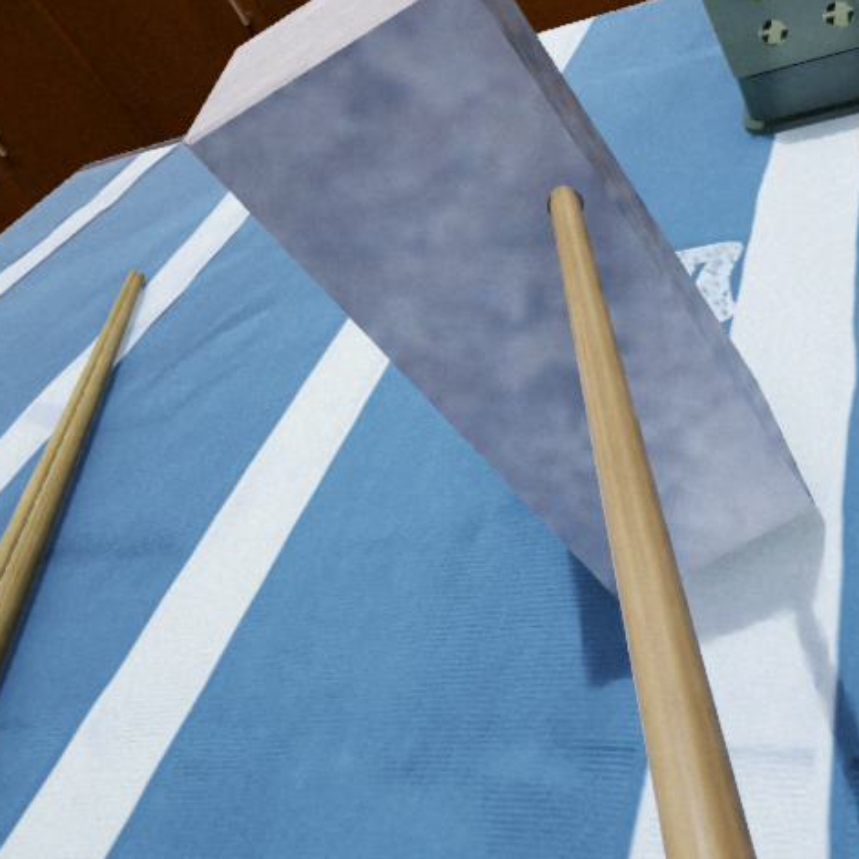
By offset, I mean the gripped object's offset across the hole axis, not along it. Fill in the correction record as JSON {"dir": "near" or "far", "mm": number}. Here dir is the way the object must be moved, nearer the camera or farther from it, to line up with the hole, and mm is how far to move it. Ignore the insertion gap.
{"dir": "far", "mm": 3}

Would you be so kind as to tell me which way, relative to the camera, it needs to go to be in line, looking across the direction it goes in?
Away from the camera

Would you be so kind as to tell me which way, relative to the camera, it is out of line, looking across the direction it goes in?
Toward the camera

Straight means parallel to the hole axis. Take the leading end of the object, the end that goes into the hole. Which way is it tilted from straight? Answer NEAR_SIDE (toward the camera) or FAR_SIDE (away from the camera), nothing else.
NEAR_SIDE

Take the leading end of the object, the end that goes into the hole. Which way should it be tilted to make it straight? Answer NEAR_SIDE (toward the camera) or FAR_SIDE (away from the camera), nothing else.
FAR_SIDE
